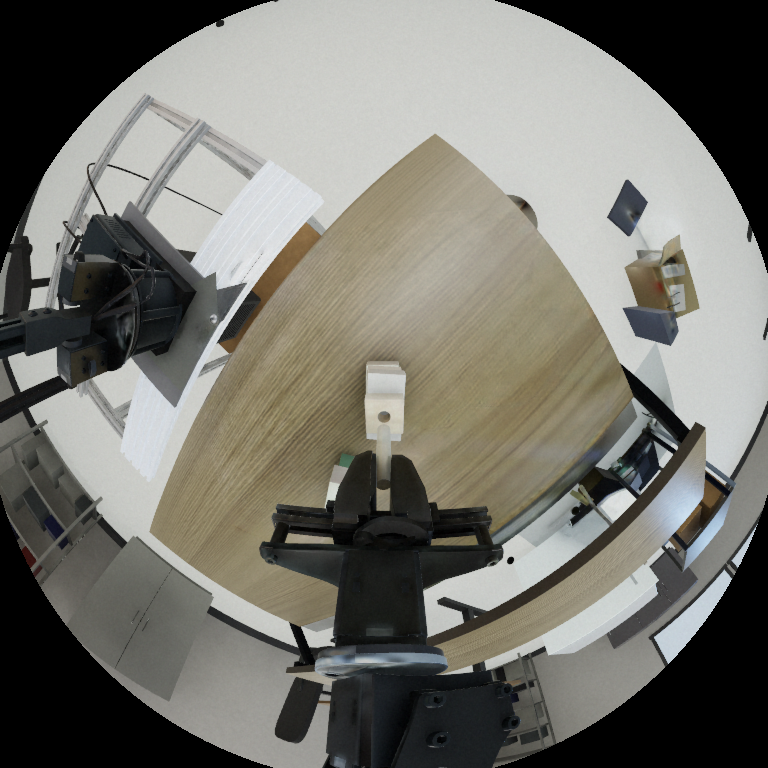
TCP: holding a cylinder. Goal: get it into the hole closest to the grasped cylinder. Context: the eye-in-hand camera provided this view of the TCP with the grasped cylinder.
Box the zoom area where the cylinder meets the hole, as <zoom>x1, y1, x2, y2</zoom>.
<zoom>350, 380, 450, 480</zoom>
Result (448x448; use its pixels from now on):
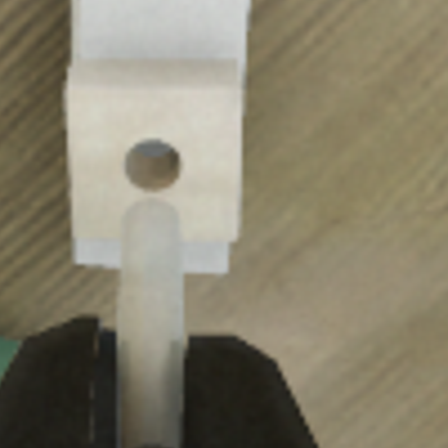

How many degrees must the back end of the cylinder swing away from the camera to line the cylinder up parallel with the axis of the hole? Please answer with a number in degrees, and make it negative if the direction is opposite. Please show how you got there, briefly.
If it were straight, the cylinder would be seen about 27° from end-on
It's seen about 37° from end-on
Its back end leans 37 - 27 = 10° farther from the camera, so its leading end points closer to the camera
So: -10

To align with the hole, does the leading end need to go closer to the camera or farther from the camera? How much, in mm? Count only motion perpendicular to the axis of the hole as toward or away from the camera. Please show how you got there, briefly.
Leading end at (151,222), hole at (152,166)
Gap along the axis ≈ 30.7 mm
Pushed straight in, it lands at (152,140)
Its miss has a component of 26.2 px closer to the camera
Scale that way ≈ 5.33 px/mm
Offset = 26.2 / 5.33 = 4.9 mm
So: Farther, 4.9 mm
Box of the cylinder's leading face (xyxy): [121, 198, 181, 245]
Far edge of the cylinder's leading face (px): (151,245)
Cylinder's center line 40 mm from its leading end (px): (150,416)
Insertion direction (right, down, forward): [0.01, -0.30, 0.95]
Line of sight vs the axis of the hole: 25 deg
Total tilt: 10 deg
